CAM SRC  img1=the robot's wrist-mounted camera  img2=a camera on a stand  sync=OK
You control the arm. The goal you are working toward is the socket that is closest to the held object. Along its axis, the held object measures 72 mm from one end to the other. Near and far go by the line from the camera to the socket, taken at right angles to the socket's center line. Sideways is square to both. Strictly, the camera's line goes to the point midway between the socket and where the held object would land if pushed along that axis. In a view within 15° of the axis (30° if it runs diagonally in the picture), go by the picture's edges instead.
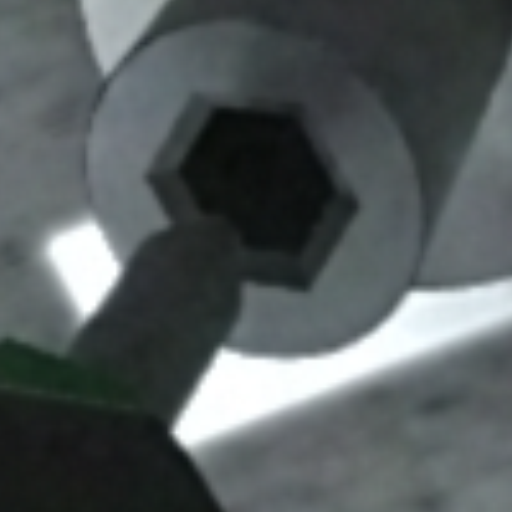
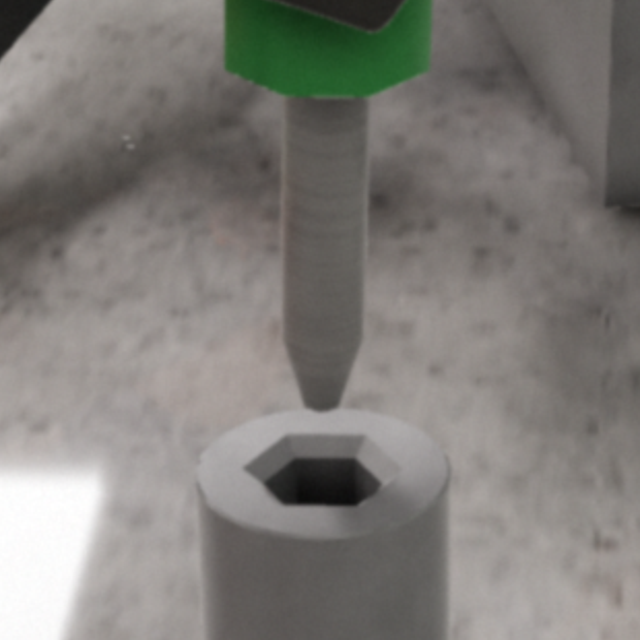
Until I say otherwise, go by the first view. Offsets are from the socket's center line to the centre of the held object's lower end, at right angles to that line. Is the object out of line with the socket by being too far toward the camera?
No
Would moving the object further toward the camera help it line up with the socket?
Yes
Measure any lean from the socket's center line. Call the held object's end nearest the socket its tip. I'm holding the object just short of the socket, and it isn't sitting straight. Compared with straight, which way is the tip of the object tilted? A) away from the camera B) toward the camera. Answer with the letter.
A
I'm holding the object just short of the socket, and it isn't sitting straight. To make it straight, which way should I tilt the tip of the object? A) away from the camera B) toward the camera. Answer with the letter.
B
